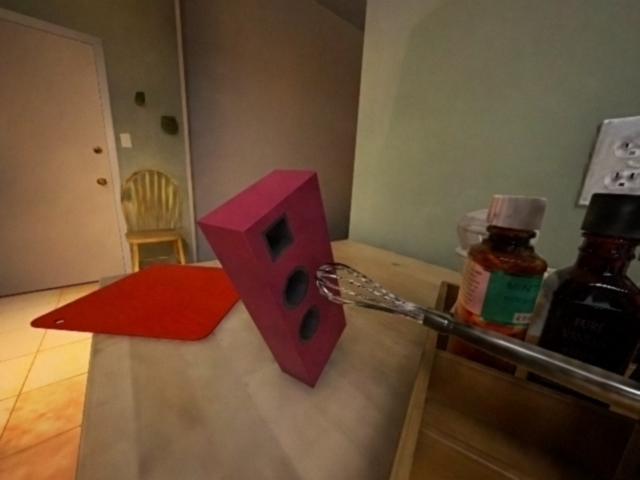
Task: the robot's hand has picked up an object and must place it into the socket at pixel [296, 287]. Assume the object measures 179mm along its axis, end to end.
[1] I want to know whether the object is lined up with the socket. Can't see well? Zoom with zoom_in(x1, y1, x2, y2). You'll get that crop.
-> zoom_in(270, 170, 470, 370)
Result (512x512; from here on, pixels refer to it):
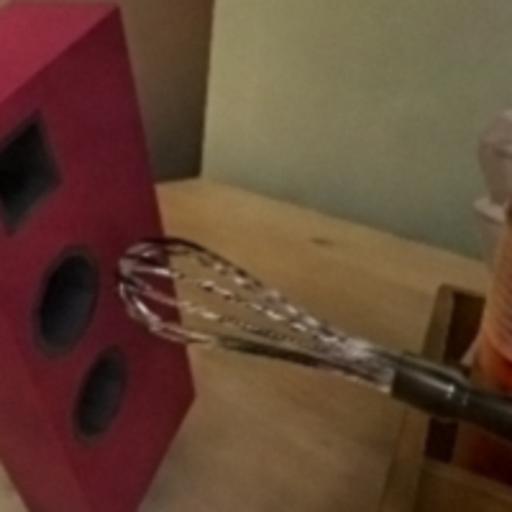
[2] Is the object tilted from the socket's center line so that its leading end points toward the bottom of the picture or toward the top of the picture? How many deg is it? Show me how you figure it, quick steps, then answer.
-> Leading end at [122, 267]
50 mm back along its center line: [365, 361]
If it were straight, that would be at [373, 337]
The difference has a component of 24.7 px toward the bottom of the picture
At about 6.05 px/mm, that's 24.7 / 6.05 = 4.1 mm
Its back end leans asin(4.1 / 50) = 5° that way, so its leading end points toward the top of the picture
Answer: Up, 5°
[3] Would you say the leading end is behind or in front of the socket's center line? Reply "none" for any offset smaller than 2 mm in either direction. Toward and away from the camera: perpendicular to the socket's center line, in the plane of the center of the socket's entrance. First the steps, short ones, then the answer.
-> Leading end at [122, 267], socket at [68, 301]
Gap along the axis ≈ 15.7 mm
Pushed straight in, it lands at [62, 250]
Its miss has a component of 21.2 px toward the viewer
Scale that way ≈ 2.4 px/mm
Offset = 21.2 / 2.4 = 8.8 mm
Answer: In front
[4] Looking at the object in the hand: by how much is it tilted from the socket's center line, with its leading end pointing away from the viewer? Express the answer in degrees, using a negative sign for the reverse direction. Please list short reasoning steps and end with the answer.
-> If it were straight, the object would be seen about 62° from end-on
It's seen about 60° from end-on
Its back end leans 62 - 60 = 2° toward the viewer, so its leading end points away from the viewer
Answer: 2
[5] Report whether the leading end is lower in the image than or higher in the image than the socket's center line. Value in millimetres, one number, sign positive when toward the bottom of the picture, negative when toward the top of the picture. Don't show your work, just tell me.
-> -10.4
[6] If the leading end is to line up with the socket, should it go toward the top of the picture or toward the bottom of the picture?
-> Down
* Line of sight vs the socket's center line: 58°
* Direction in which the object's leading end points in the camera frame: [-0.81, -0.24, 0.53]
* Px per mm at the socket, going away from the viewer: 2.3
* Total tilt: 5°
